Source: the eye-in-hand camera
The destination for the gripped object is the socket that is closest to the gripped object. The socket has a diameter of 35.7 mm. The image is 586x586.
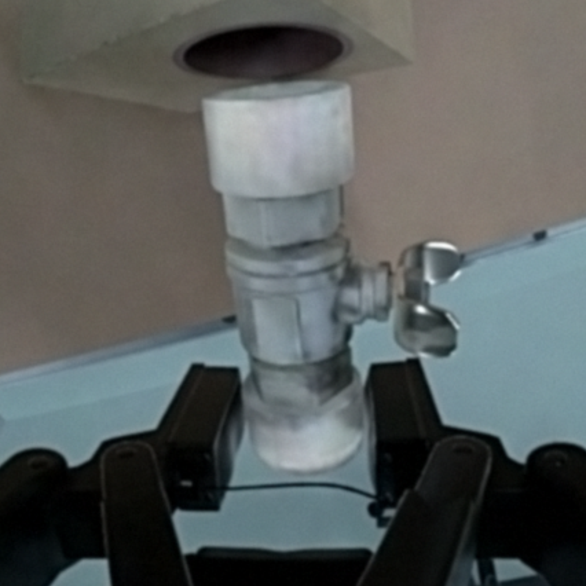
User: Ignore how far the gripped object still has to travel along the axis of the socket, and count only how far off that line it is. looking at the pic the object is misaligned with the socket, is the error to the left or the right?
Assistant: to the right
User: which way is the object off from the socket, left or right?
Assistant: right
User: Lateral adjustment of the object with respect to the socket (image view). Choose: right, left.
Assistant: Left
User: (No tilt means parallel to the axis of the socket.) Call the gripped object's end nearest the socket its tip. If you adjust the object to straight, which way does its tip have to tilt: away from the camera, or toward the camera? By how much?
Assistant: Away from the camera, 22 degrees
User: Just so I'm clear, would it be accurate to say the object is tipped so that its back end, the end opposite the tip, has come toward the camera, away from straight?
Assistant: No
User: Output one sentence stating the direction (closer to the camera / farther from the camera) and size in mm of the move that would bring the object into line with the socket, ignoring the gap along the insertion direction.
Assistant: Move it 3.7 mm closer to the camera.
